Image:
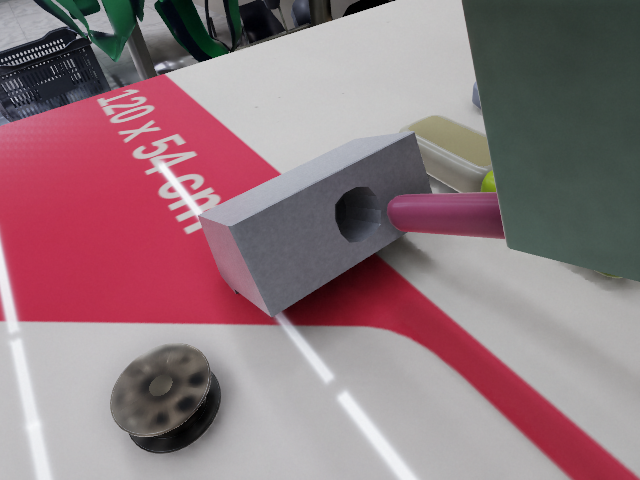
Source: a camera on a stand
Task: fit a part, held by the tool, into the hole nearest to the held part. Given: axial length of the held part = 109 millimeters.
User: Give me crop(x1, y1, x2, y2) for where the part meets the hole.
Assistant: crop(270, 110, 510, 350)
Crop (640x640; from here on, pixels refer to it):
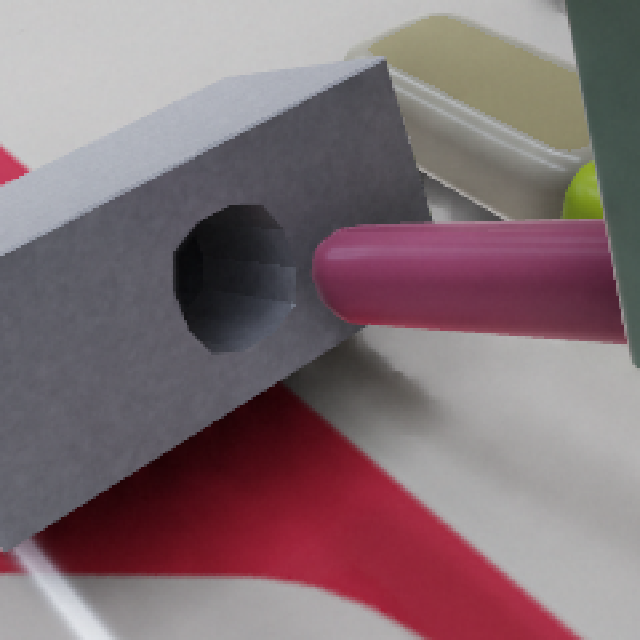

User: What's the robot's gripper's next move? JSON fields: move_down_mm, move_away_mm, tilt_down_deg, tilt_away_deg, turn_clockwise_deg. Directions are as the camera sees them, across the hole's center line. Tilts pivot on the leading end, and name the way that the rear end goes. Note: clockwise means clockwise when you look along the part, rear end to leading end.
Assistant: {"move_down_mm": 1.9, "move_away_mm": -9.9, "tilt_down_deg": 4, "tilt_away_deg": -4, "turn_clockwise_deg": 0}
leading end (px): (327, 272)
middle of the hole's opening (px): (236, 279)
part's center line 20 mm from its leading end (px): (470, 276)
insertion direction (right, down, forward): [-0.48, -0.13, 0.87]
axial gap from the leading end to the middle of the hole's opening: 3 mm
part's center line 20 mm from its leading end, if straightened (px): (458, 288)
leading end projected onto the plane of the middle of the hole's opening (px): (311, 271)
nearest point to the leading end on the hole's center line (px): (252, 281)
